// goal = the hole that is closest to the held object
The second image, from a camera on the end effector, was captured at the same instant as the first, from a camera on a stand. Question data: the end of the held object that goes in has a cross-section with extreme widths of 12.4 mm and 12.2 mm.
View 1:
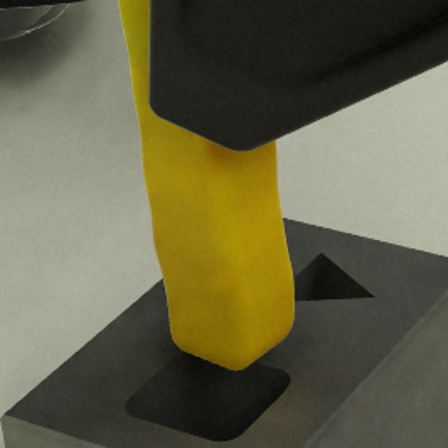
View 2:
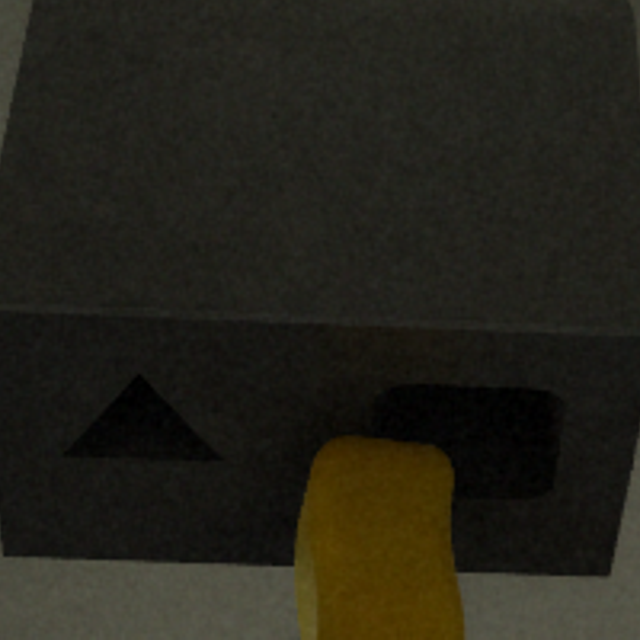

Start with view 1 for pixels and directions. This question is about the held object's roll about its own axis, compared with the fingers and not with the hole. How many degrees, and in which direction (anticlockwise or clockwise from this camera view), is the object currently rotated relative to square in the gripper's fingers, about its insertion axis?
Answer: 9.6°, clockwise

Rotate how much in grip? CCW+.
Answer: +9.6°

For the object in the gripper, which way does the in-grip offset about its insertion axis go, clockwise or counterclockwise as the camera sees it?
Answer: clockwise

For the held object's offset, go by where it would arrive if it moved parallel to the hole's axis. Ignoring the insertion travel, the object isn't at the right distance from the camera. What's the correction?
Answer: Bring it closer to the camera.

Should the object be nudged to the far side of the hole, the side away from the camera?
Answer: No

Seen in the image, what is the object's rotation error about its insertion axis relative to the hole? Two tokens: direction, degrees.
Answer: clockwise 7.3

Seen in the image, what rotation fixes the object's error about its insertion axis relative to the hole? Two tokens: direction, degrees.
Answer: anticlockwise 7.3

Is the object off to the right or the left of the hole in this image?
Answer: The right

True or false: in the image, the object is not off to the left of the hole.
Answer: True
